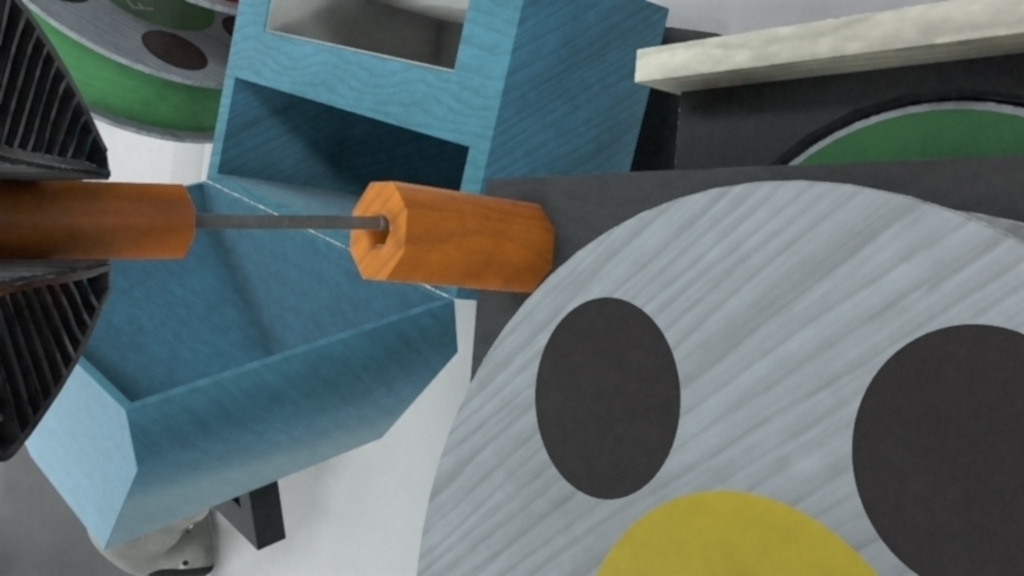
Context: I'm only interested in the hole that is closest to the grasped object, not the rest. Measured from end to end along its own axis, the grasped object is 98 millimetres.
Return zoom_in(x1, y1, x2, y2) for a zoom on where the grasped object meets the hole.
zoom_in(250, 120, 430, 300)
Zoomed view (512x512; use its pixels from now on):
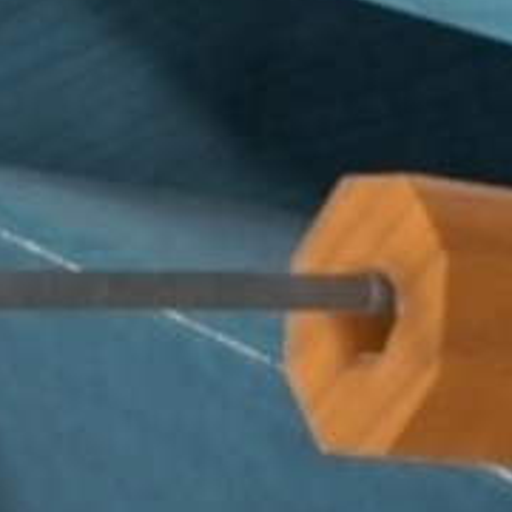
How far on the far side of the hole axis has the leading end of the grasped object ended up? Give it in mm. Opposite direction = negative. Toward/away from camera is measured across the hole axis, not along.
-5
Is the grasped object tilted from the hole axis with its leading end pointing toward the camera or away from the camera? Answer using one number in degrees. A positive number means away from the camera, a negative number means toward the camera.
1
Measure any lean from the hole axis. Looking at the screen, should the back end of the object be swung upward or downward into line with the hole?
upward
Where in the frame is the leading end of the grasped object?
[391, 292]
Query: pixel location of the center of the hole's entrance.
[361, 314]
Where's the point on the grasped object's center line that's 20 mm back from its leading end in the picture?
[166, 290]
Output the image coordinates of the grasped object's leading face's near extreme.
[404, 294]
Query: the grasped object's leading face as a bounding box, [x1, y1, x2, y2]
[378, 270, 404, 315]
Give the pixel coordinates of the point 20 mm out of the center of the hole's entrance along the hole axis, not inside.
[138, 288]
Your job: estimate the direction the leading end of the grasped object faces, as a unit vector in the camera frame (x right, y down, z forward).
[0.75, -0.03, 0.66]
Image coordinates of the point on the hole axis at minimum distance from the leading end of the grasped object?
[351, 313]
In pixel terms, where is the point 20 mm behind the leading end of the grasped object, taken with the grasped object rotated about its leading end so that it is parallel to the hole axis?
[166, 264]
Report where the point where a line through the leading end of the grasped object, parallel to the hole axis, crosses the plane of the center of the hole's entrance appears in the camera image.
[401, 294]
